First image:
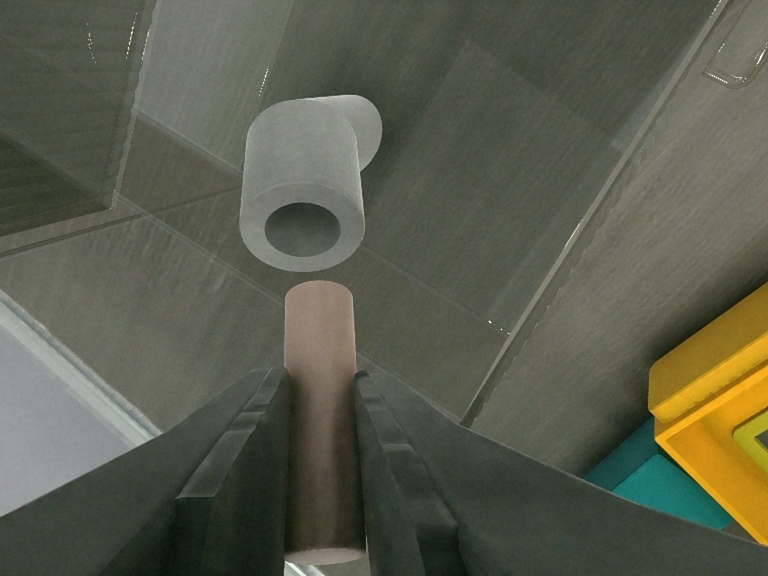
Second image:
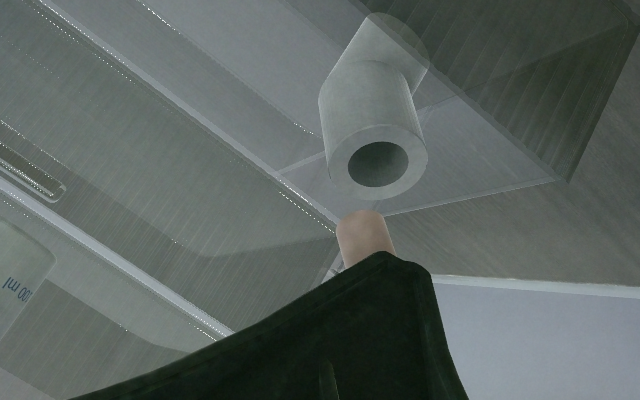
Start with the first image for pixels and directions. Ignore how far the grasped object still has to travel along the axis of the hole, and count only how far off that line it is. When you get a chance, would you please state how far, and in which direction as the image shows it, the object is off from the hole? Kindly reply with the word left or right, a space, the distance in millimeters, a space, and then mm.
right 3.0 mm
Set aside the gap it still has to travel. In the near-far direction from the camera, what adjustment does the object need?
Move it farther from the camera.
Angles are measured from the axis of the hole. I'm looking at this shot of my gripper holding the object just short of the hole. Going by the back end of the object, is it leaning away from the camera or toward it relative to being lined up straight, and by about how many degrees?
Away from the camera, 6°
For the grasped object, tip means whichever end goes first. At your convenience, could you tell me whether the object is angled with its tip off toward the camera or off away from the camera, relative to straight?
Toward
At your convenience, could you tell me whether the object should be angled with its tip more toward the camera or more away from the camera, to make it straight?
Away
